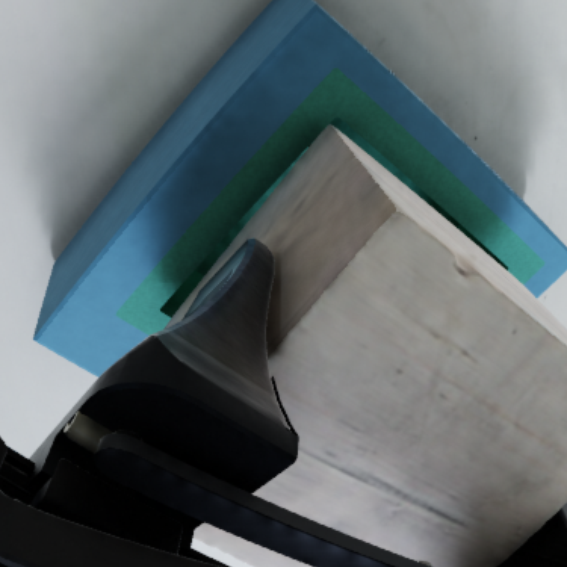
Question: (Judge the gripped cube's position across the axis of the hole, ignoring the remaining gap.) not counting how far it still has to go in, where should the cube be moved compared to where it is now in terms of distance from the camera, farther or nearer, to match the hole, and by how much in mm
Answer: farther, 1 mm
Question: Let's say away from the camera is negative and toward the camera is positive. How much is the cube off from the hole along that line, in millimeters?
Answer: +1 mm
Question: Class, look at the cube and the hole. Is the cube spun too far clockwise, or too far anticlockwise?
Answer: anticlockwise
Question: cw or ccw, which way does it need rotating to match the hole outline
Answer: cw
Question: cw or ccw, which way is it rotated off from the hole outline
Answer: ccw
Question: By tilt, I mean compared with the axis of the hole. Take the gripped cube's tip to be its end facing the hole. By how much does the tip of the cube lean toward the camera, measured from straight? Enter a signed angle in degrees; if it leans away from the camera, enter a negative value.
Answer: -10°
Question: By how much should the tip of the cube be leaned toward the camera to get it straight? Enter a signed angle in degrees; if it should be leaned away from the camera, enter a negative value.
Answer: 10°
